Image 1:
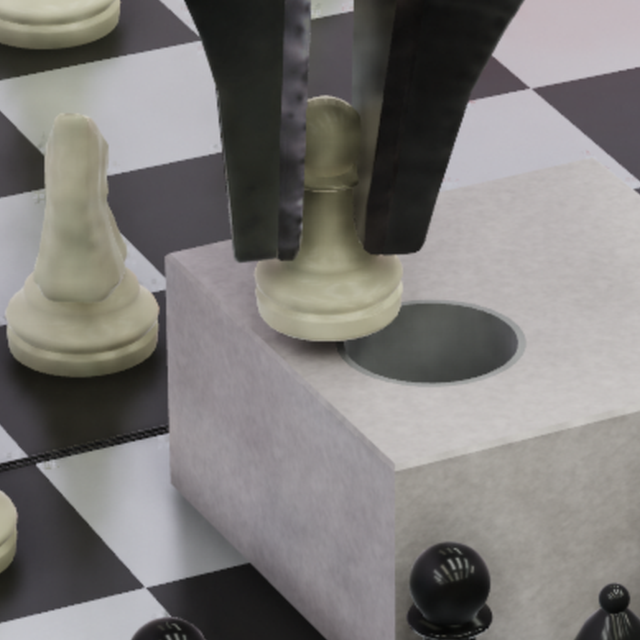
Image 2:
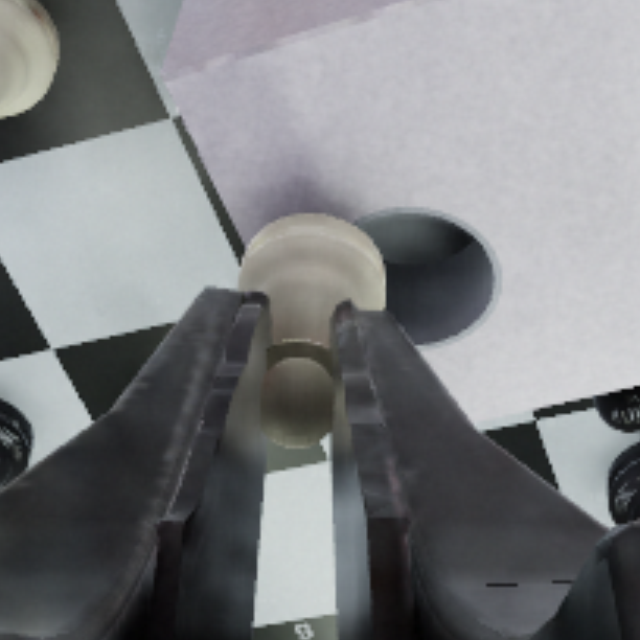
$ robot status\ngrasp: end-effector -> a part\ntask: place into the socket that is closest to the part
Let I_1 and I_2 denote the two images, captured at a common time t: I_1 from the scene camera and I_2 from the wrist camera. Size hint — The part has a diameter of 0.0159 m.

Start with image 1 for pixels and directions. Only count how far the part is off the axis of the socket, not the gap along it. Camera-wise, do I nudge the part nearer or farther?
nearer
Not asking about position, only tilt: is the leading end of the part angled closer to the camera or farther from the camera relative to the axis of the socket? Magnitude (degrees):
1 deg farther
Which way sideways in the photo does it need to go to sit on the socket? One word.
right
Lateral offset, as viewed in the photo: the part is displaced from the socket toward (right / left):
Left
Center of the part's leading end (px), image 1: (329, 308)
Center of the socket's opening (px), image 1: (431, 342)
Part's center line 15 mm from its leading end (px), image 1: (326, 184)
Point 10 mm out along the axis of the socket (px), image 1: (431, 259)
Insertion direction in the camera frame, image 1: [-0.01, 0.89, 0.45]
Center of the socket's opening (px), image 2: (410, 281)
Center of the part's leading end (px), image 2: (314, 267)
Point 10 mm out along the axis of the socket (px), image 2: (409, 340)
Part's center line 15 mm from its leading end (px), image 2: (301, 362)
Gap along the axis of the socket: 2.9 mm
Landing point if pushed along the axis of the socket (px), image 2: (315, 251)
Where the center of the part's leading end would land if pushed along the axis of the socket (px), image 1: (329, 332)
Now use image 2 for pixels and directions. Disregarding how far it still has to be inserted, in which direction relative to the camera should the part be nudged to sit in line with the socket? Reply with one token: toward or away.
away
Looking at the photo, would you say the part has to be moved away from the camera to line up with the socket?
Yes
